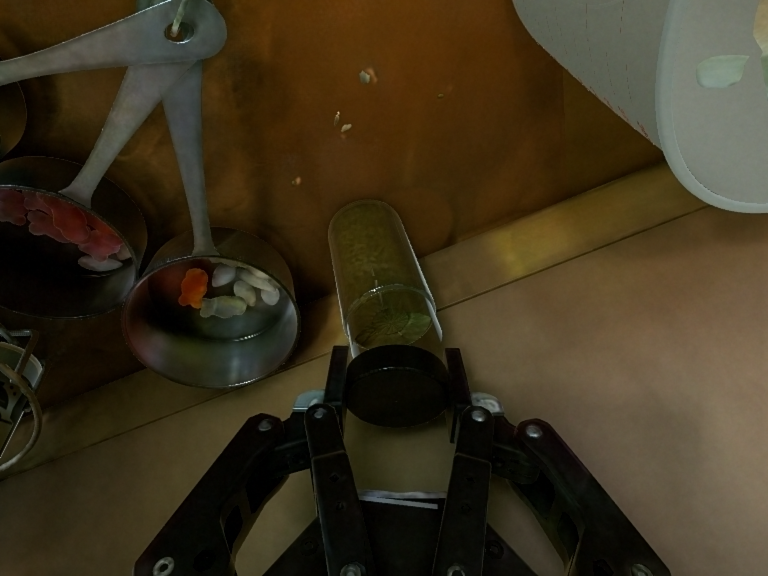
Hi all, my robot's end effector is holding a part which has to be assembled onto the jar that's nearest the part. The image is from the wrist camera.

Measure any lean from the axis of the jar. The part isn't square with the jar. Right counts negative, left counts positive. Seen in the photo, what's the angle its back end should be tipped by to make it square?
-12°

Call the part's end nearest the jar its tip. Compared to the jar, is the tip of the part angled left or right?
Right.

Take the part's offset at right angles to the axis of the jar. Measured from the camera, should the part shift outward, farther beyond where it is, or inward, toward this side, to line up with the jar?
Inward

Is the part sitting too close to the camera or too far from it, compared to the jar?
Too far

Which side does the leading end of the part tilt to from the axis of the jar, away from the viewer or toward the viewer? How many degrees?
2° away

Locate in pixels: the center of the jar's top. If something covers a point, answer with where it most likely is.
(391, 323)

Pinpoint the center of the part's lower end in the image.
(396, 376)

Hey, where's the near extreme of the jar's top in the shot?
(383, 295)

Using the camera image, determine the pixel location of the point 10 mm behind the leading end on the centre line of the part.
(396, 396)

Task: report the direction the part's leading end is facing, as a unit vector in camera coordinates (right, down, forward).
[0.01, -0.67, 0.74]

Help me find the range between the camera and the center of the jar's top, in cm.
19.2 cm

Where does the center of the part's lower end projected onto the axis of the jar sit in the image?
(400, 356)

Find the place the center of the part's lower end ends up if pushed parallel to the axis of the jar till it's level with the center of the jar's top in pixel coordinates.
(387, 344)
